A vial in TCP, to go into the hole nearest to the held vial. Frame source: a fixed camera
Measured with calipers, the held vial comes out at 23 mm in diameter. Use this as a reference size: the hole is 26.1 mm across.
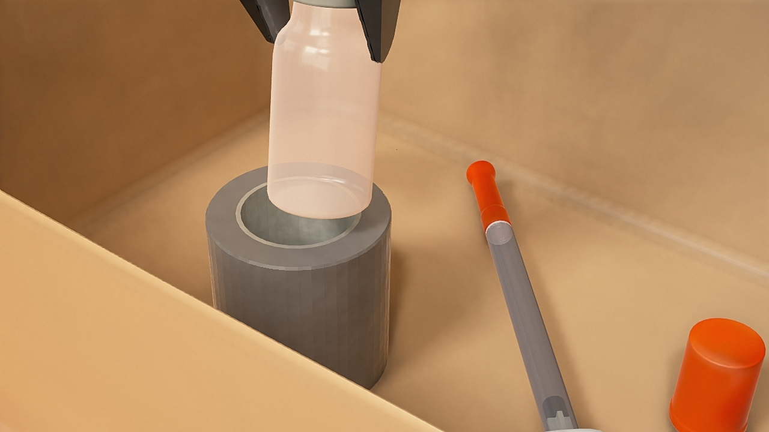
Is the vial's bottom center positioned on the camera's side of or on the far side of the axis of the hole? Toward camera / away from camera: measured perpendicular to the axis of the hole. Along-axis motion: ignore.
Camera's side
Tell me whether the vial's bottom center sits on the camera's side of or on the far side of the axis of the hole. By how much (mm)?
2.2 mm to the camera's side
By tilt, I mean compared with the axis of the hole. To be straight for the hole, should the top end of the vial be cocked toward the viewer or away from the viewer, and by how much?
Toward the viewer, 12°
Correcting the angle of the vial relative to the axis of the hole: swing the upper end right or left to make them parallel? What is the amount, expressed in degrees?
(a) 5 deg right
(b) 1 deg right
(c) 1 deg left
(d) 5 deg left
d
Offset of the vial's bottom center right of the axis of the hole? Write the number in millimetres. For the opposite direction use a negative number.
+4.6
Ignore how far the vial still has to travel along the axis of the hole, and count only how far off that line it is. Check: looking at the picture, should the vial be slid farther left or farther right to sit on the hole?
Farther left
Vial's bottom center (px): [319, 201]
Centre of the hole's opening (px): [298, 210]
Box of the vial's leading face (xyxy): [267, 182, 370, 221]
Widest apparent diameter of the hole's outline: 116 px
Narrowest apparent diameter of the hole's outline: 66 px
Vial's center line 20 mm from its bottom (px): [324, 115]
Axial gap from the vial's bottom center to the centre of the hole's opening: 4.0 mm
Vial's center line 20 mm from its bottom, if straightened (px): [317, 123]
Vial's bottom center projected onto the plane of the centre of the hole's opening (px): [319, 215]
